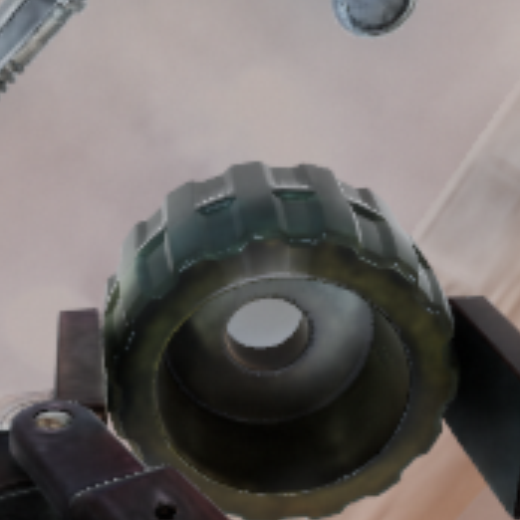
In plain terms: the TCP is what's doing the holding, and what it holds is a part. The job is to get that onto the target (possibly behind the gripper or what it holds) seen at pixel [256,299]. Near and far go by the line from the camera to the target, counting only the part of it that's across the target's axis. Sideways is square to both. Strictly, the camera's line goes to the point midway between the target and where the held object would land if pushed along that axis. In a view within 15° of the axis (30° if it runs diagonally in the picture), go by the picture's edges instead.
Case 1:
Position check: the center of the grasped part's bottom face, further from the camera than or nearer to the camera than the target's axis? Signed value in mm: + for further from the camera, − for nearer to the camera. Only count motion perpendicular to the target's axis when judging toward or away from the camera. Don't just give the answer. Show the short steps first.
Leading end at (261, 310), target at (256, 299)
Gap along the axis ≈ 6.6 mm
Pushed straight on, it lands at (257, 298)
Its miss has a component of 0.5 px nearer to the camera
Scale that way ≈ 4.66 px/mm
Offset = 0.5 / 4.66 = 0.1 mm
Final answer: -0.1
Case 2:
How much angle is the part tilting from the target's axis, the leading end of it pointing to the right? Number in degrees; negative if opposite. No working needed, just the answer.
2
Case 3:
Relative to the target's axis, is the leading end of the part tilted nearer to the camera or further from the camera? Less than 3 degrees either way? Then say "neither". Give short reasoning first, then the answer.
If it were straight, the part would be seen about 23° from end-on
It's seen about 28° from end-on
Its back end leans 28 - 23 = 5° further from the camera, so its leading end points nearer to the camera
Final answer: nearer
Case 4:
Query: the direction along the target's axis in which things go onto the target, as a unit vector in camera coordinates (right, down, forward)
[0.05, -0.38, 0.92]
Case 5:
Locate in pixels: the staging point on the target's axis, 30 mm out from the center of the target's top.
(276, 362)
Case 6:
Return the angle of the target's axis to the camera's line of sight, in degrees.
22
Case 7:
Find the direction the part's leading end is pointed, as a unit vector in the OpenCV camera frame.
[0.06, -0.47, 0.88]
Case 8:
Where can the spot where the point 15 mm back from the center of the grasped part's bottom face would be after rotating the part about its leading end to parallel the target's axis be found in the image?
(271, 342)
